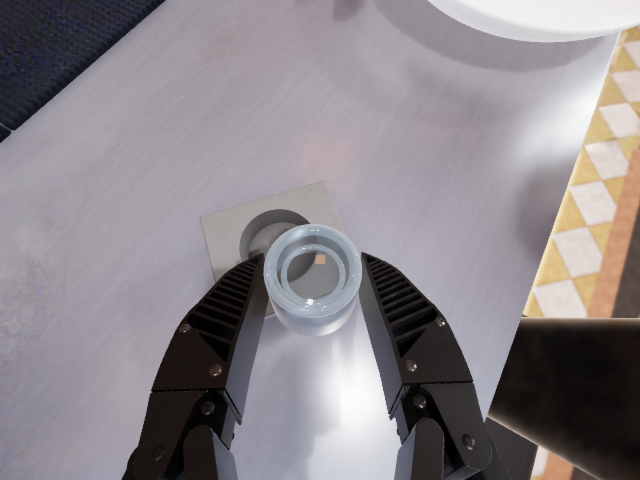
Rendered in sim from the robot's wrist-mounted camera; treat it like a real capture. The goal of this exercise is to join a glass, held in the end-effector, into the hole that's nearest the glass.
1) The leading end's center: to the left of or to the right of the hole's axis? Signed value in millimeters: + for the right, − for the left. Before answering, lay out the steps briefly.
Leading end at (313, 291), hole at (278, 245)
Gap along the axis ≈ 11.7 mm
Pushed straight in, it lands at (313, 292)
Its miss has a component of 35.9 px to the right
Scale that way ≈ 1.55 px/mm
Offset = 35.9 / 1.55 = 23.2 mm
Answer: 23.2
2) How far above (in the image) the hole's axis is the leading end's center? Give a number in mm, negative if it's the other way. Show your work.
Leading end at (313, 291), hole at (278, 245)
Gap along the axis ≈ 11.7 mm
Pushed straight in, it lands at (313, 292)
Its miss has a component of 47.4 px toward the bottom of the picture
Scale that way ≈ 1.53 px/mm
Offset = 47.4 / 1.53 = 31.0 mm
Answer: -31.0
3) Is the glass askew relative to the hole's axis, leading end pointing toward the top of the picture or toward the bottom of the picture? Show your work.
Leading end at (313, 291)
30 mm back along its center line: (313, 275)
If it were straight, that would be at (315, 285)
The difference has a component of 10.8 px toward the top of the picture
At about 2.09 px/mm, that's 10.8 / 2.09 = 5.2 mm
Its back end leans asin(5.2 / 30) = 10° that way, so its leading end points toward the bottom of the picture
Answer: Down
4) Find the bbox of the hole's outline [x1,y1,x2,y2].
[239, 209, 317, 284]
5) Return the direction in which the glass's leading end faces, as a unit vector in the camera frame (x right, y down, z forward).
[-0.02, 0.44, 0.90]
